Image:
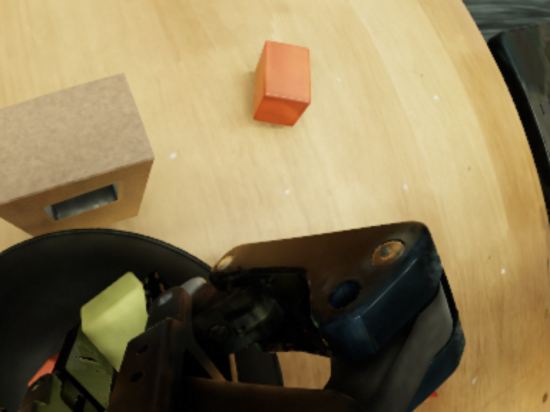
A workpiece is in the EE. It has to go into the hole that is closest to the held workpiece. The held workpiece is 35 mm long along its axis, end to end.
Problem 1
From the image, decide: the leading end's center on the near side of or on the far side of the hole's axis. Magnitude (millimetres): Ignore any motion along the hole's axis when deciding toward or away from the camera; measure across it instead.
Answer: Unclear from this view: probably between 2.0 mm to the near side and 9.0 mm to the far side. I'd look again from closer, or from another side.
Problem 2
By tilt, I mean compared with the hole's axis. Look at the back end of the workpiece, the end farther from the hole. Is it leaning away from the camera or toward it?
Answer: Away
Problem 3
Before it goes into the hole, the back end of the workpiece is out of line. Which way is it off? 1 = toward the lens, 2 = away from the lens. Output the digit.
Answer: 2
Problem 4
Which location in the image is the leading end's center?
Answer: x=106, y=297
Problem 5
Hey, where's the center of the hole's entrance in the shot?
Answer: x=83, y=203
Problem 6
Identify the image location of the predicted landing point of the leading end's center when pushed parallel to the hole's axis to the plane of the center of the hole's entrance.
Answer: x=79, y=204
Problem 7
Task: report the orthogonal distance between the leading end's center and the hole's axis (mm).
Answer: 1.5
